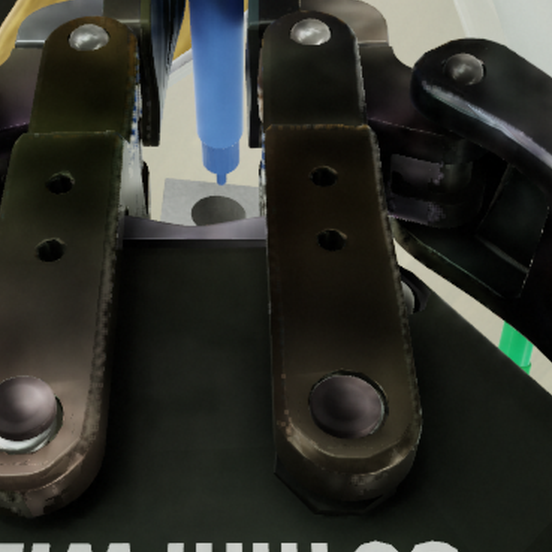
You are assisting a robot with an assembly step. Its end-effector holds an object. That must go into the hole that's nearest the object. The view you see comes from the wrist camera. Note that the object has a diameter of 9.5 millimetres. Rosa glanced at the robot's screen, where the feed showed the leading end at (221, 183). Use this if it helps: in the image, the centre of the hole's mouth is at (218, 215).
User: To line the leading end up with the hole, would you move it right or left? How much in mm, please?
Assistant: 0.3 mm right

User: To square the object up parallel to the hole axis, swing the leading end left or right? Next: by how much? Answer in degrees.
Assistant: 4.9° left

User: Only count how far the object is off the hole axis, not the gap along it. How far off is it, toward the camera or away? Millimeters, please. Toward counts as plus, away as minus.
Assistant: -2.8 mm

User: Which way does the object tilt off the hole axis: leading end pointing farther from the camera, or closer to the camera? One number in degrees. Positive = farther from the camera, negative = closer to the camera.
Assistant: 14.9

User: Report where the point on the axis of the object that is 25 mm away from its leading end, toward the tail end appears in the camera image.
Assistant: (219, 115)

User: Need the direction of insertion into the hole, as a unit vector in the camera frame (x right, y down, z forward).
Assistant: [-0.10, 0.67, 0.74]

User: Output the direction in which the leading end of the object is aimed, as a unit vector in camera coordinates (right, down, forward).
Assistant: [0.01, 0.47, 0.88]

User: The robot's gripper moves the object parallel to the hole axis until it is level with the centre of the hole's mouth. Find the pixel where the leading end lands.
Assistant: (218, 206)
